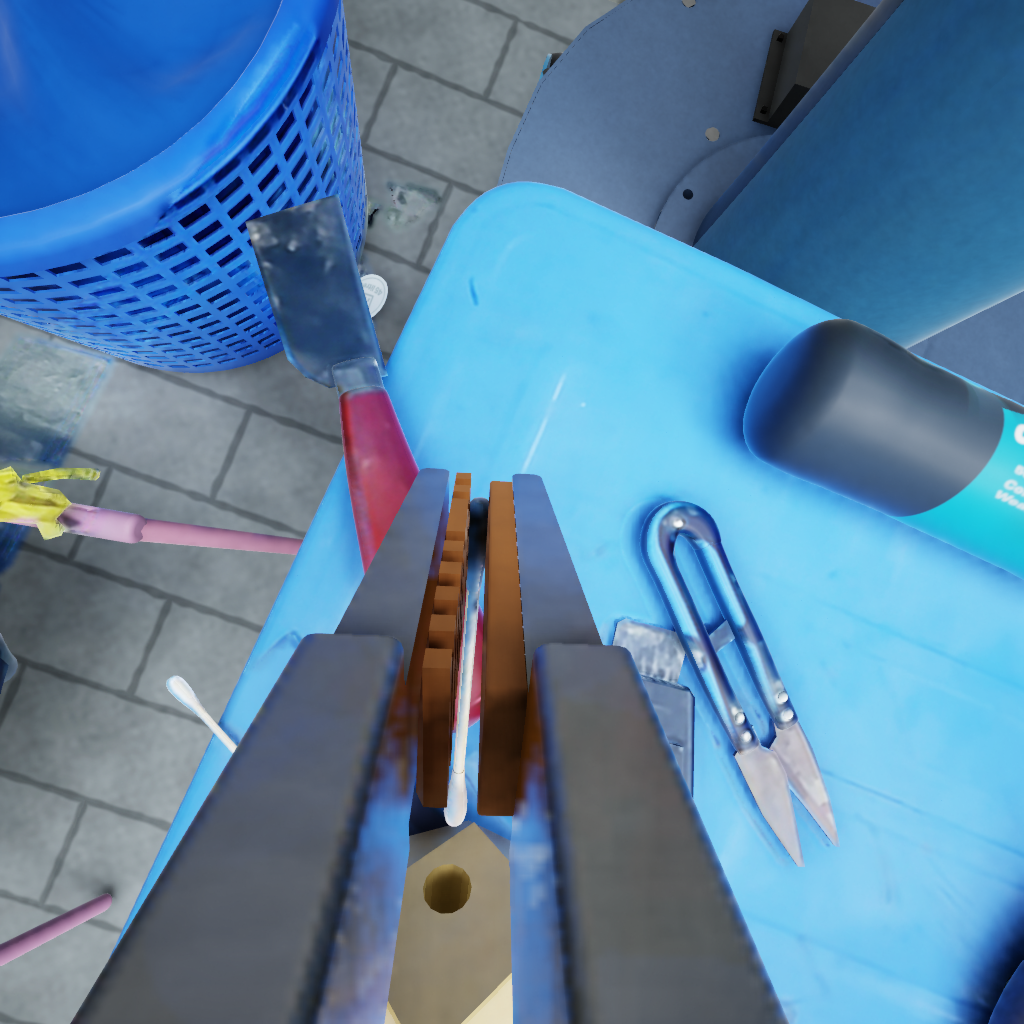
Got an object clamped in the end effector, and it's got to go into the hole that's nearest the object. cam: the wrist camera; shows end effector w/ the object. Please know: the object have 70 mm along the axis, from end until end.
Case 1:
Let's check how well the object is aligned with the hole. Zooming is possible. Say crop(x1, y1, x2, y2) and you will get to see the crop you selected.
crop(220, 684, 560, 1024)
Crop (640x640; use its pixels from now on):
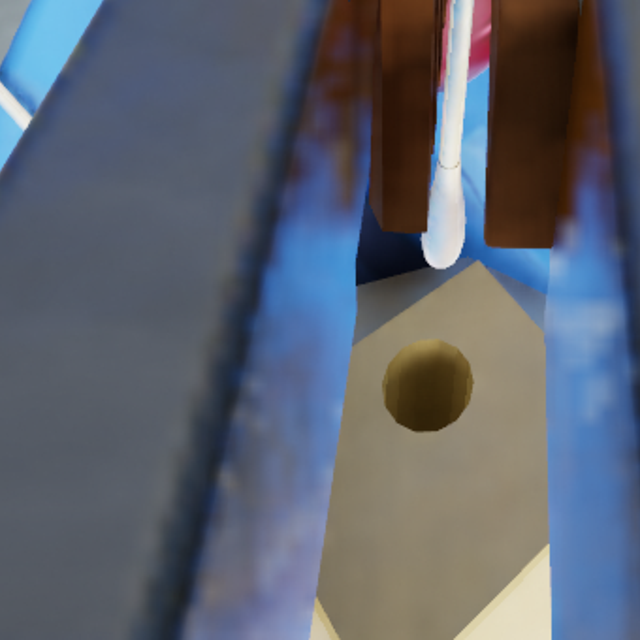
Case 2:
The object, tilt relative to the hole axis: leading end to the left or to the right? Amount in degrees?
0°
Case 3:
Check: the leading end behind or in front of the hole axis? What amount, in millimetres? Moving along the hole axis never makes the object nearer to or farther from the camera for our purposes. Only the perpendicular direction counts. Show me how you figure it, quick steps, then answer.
Leading end at (441, 257), hole at (428, 383)
Gap along the axis ≈ 20.5 mm
Pushed straight in, it lands at (428, 398)
Its miss has a component of 15.2 px toward the viewer
Scale that way ≈ 8.98 px/mm
Offset = 15.2 / 8.98 = 1.7 mm
Answer: in front, 1.7 mm
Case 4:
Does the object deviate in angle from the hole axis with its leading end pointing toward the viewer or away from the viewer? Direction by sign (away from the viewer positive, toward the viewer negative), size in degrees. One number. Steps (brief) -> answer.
If it were straight, the object would be seen about 41° from end-on
It's seen about 34° from end-on
Its tail end leans 41 - 34 = 7° toward the viewer, so its leading end points away from the viewer
Answer: +7
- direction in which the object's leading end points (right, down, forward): [-0.10, 0.91, 0.41]
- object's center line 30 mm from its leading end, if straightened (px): (462, 18)
